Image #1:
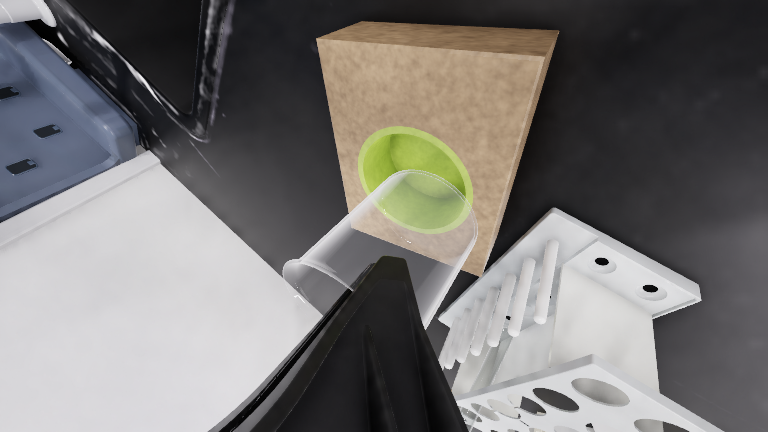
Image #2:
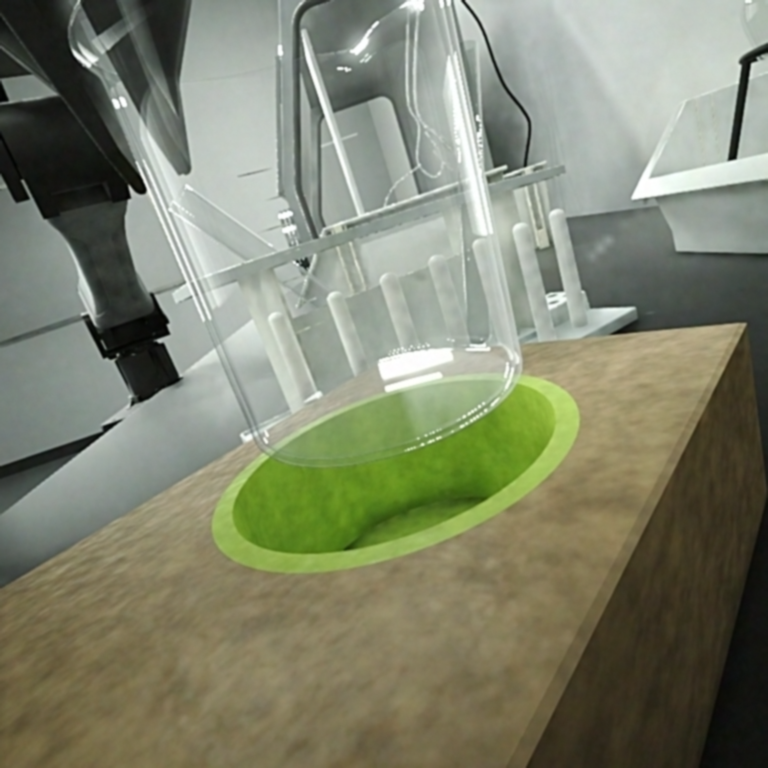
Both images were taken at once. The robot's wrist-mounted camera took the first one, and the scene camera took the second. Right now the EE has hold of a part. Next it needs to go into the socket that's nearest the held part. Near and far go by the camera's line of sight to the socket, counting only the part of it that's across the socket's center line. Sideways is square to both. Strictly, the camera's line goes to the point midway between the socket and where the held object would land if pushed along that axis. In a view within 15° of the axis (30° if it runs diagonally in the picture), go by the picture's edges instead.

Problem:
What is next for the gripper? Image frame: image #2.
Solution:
Tilt the part's tail end 4° away from the camera, pivoting on its leading end. Shift the part 0.35 cm left and 2.15 cm toward the camera. Then slide it straight in.
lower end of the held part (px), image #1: [426, 215]
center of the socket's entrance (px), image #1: [410, 186]
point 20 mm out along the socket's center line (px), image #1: [396, 204]
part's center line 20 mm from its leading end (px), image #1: [411, 233]
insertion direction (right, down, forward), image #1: [0.49, -0.61, 0.62]
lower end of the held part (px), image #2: [387, 398]
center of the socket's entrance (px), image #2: [388, 445]
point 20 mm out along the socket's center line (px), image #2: [360, 364]
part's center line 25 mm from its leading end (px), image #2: [360, 308]
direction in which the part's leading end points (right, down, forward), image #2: [0.28, 0.90, 0.34]
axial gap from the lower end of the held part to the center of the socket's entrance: 0.39 cm
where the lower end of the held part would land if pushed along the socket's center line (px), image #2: [392, 411]
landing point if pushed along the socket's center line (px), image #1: [429, 211]
